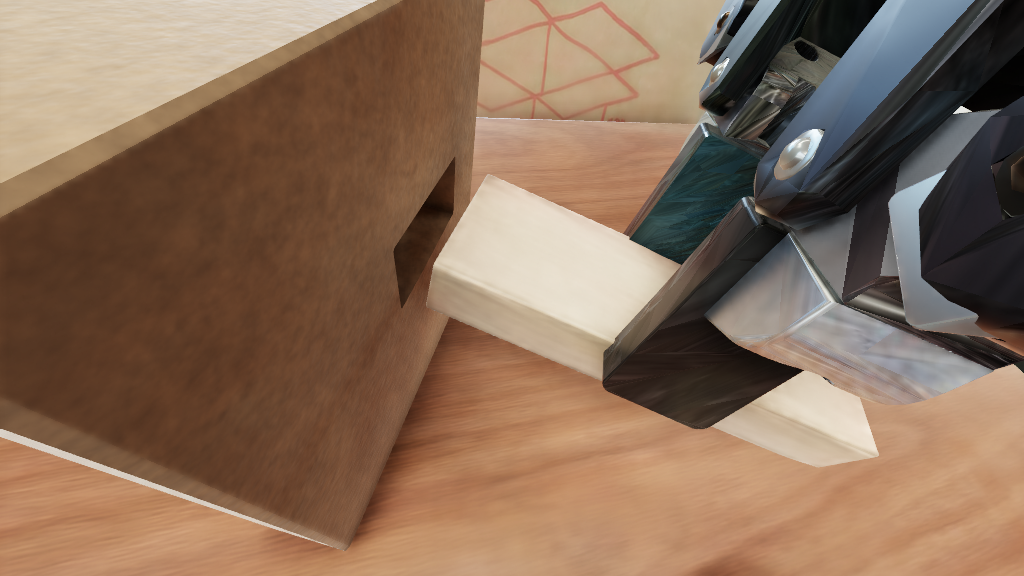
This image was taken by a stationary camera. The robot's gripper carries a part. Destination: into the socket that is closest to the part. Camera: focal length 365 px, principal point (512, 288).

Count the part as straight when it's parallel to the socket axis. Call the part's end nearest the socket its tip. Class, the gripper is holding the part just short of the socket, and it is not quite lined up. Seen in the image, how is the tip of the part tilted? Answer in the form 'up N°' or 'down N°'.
up 8°
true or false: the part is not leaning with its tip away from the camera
true
